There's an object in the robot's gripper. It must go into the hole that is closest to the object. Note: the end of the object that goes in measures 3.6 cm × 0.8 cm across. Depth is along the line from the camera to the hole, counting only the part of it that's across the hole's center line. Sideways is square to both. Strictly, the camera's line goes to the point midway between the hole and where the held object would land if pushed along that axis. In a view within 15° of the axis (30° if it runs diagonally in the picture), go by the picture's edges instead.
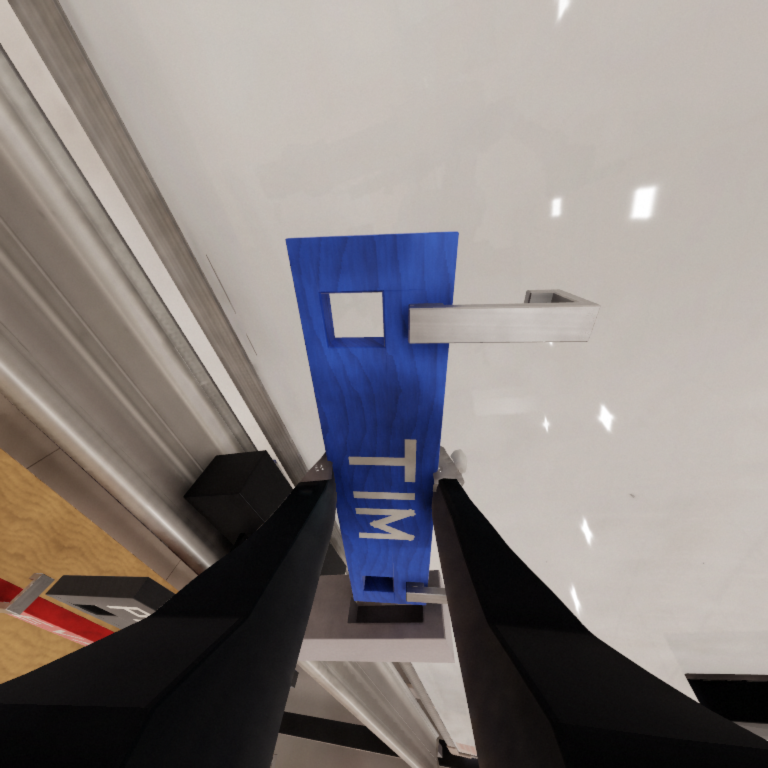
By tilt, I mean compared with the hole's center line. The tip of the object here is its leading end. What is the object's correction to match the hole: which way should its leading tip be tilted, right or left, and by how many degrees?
Right, 12 degrees
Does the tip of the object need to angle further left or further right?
Further right
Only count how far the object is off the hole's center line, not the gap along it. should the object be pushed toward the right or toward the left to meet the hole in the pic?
toward the left
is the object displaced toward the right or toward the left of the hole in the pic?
toward the right
